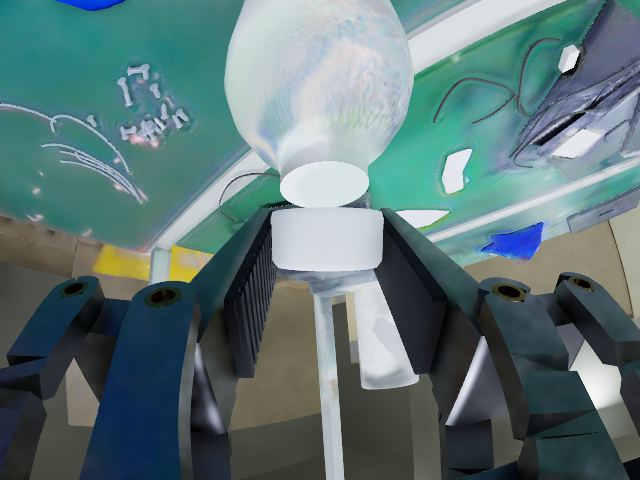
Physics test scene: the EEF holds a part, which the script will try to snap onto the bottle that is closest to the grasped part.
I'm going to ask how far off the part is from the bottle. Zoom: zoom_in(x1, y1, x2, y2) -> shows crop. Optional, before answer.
zoom_in(230, 130, 400, 300)
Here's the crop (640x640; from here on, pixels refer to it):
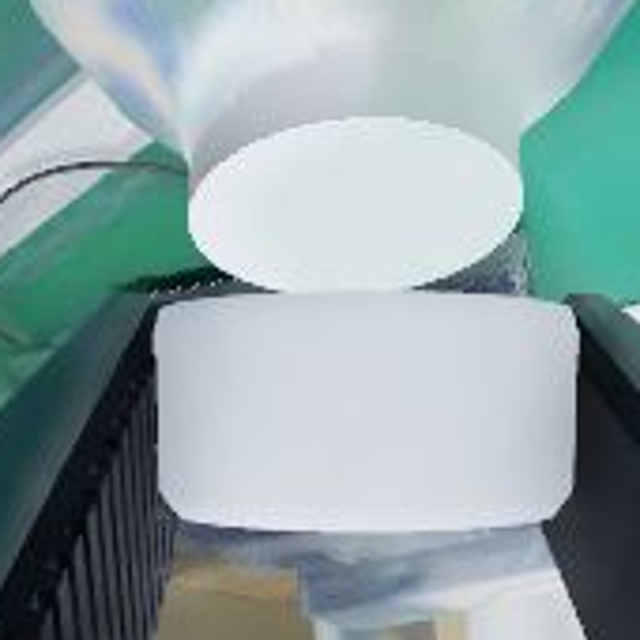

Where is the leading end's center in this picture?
(365, 312)

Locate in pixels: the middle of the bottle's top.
(356, 217)

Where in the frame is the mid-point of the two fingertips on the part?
(359, 399)

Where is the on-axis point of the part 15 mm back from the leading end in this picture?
(365, 488)

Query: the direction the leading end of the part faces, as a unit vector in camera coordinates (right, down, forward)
[0.00, -1.00, 0.00]

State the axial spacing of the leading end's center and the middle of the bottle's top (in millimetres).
10 mm

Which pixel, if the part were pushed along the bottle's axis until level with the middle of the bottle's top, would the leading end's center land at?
(357, 216)

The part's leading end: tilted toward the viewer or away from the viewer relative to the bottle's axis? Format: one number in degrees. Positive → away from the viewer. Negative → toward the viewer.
-22

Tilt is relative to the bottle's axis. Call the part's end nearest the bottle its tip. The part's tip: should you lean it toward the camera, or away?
away
